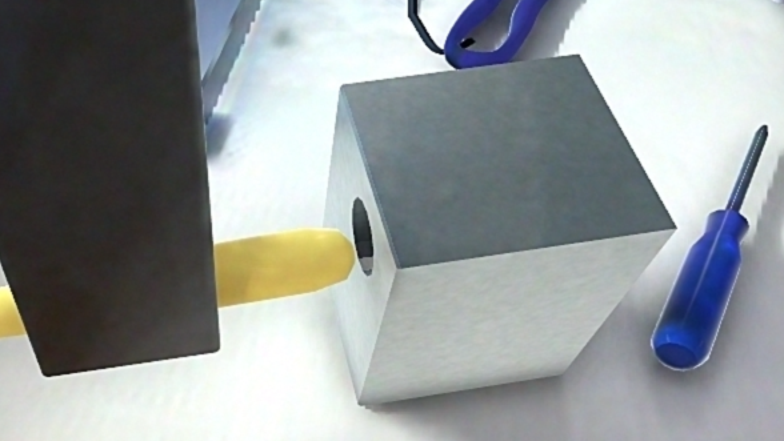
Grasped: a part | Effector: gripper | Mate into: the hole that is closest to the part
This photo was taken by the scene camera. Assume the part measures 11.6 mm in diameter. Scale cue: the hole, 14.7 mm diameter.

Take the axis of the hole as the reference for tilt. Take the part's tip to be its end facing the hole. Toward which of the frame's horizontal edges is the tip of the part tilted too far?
Toward the top edge

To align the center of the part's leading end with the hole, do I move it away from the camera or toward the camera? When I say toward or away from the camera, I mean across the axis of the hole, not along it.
away

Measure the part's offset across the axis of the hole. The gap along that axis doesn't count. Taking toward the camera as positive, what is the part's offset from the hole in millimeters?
4.7 mm
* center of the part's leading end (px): (352, 252)
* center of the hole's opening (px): (362, 236)
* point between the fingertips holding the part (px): (128, 311)
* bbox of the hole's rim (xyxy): [352, 197, 373, 276]
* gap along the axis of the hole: 3.2 mm
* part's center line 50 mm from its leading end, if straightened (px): (67, 293)
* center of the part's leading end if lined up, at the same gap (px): (345, 239)
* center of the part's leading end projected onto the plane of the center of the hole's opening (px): (370, 250)
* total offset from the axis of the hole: 5.3 mm
